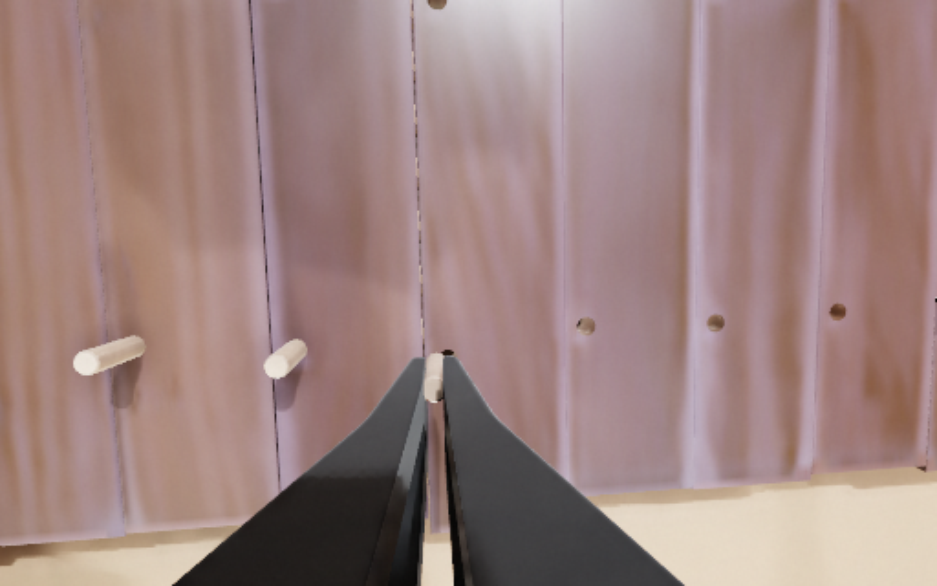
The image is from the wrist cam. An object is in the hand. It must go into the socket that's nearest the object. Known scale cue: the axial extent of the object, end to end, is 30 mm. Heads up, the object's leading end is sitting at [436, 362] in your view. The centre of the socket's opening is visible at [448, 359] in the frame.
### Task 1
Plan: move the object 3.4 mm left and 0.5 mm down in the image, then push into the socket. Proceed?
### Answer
No. That move goes the wrong way. Swing the object's rear end 3° right and 3° down in the image, pivoting on its leading end. Shift the object 3.4 mm right and 0.5 mm down in the image. Then slide it straight in.
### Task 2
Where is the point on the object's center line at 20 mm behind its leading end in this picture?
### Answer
[434, 379]
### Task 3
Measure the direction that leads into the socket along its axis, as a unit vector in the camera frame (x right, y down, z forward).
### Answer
[-0.11, -0.09, 0.99]
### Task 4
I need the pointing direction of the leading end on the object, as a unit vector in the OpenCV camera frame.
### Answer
[-0.05, -0.04, 1.00]
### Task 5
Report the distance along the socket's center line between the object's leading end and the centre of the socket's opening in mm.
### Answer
Unclear when looking along the axis: probably 0 to 11 mm. A side view would help.
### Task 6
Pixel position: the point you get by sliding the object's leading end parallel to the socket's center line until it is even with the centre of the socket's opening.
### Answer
[435, 357]
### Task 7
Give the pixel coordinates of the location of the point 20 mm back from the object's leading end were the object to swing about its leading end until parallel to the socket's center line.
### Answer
[440, 383]
